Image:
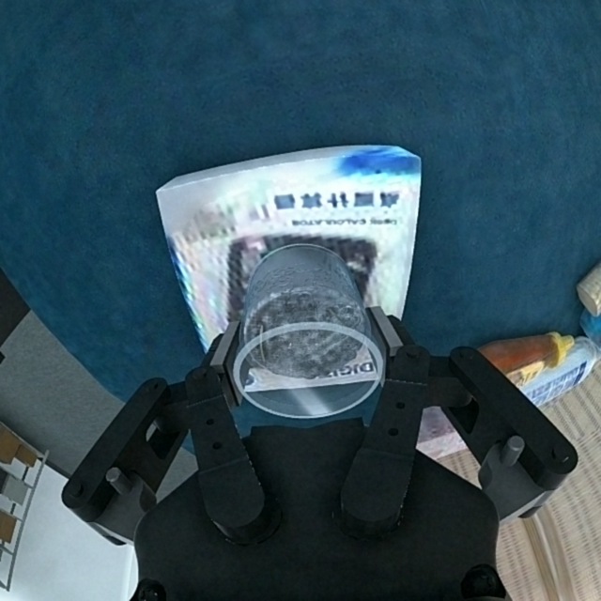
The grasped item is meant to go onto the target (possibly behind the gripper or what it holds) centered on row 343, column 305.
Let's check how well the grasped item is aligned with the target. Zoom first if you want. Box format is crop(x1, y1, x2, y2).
crop(170, 250, 410, 490)
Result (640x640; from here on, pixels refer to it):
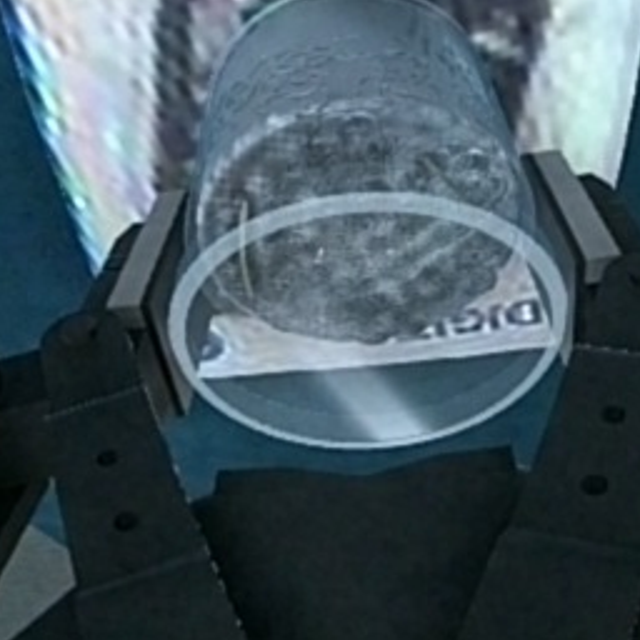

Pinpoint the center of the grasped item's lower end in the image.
(367, 312)

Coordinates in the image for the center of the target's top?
(362, 250)

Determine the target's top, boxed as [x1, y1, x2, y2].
[182, 99, 536, 361]

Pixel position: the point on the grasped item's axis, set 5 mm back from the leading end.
(369, 337)

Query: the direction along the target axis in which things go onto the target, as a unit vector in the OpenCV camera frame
[-0.05, -0.58, 0.81]

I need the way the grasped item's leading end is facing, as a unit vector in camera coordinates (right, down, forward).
[-0.03, -0.59, 0.80]

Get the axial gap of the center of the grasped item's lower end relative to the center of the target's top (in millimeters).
11.4 mm

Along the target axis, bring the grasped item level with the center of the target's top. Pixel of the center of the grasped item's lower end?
(363, 260)

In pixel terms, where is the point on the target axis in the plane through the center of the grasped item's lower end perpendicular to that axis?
(366, 301)

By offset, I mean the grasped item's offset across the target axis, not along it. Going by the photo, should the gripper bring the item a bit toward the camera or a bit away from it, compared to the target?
A bit toward the camera, 2.4 mm.

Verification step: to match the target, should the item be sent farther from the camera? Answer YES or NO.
NO

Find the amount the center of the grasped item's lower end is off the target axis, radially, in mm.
2.4 mm
